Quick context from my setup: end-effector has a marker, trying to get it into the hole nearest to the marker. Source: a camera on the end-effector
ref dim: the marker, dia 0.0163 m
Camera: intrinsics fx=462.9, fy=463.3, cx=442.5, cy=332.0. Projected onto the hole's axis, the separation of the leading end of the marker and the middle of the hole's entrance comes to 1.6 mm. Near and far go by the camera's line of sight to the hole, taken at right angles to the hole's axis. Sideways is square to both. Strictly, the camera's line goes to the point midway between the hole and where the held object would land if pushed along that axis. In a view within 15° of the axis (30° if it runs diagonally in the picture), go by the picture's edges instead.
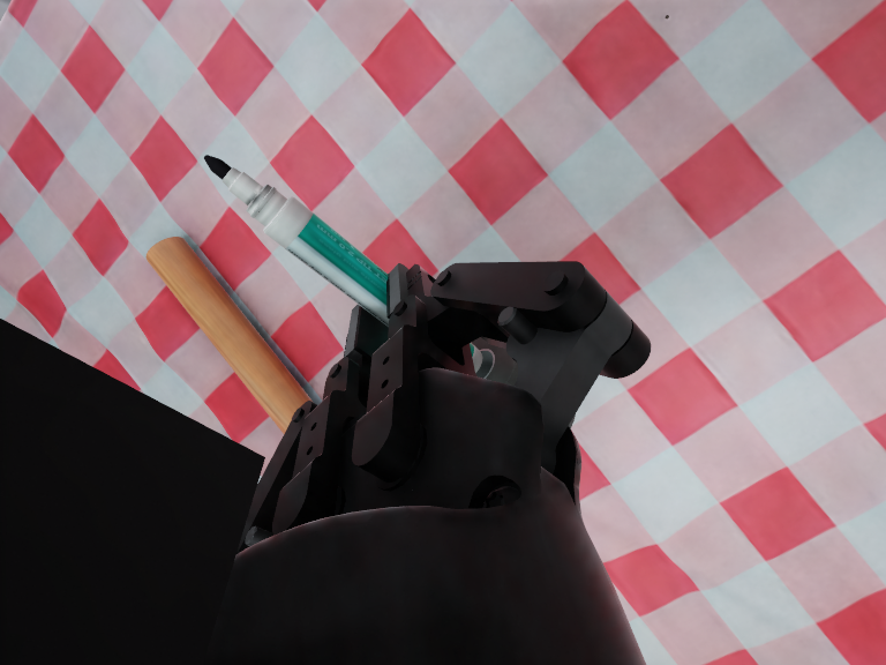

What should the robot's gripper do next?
Tilt the marker's rear end 4° closer to the camera, pivoting on its leading end. Shift the marker 0.0015 m up in the image and 0.0018 m closer to the camera. Then push it straight in.
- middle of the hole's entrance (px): (477, 367)
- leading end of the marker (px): (470, 366)
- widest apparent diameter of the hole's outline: 39 px
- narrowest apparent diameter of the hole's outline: 23 px
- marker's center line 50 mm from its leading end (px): (385, 299)
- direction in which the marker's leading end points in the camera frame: [0.70, 0.56, 0.45]
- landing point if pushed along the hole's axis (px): (473, 368)
